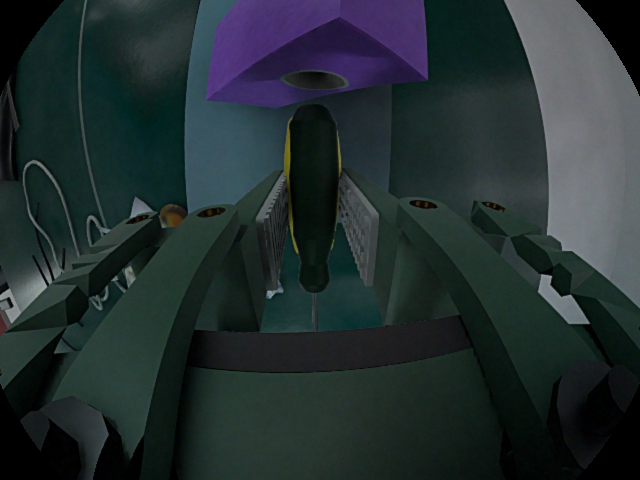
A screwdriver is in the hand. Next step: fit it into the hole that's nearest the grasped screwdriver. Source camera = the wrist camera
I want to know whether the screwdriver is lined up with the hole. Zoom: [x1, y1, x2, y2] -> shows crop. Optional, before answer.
[140, 50, 380, 290]
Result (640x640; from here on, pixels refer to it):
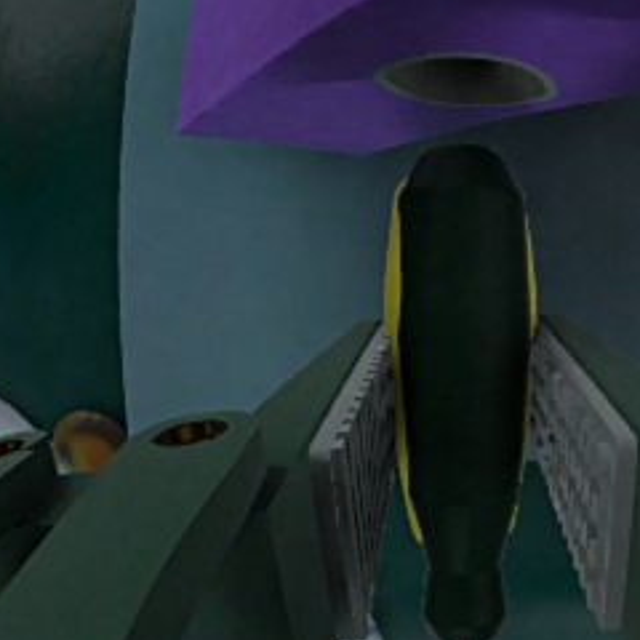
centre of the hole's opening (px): [467, 83]
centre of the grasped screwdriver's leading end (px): [460, 147]
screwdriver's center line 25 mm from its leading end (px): [460, 281]
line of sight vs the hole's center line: 71°
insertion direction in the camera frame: [0.06, -0.95, -0.31]
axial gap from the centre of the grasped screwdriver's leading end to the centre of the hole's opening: 12.5 mm
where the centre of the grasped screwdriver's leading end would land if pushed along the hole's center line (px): [464, 84]
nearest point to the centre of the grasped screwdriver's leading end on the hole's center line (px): [463, 146]
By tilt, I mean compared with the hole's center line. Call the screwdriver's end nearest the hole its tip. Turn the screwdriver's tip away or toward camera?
toward
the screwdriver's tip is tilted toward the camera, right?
no
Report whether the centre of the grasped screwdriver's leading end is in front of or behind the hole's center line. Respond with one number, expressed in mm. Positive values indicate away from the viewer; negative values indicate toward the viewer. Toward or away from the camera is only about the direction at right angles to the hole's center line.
0.6
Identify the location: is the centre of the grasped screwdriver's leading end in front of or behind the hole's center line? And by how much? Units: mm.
0.6 mm behind
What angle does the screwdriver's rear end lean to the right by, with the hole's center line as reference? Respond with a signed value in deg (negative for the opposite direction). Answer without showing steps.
3
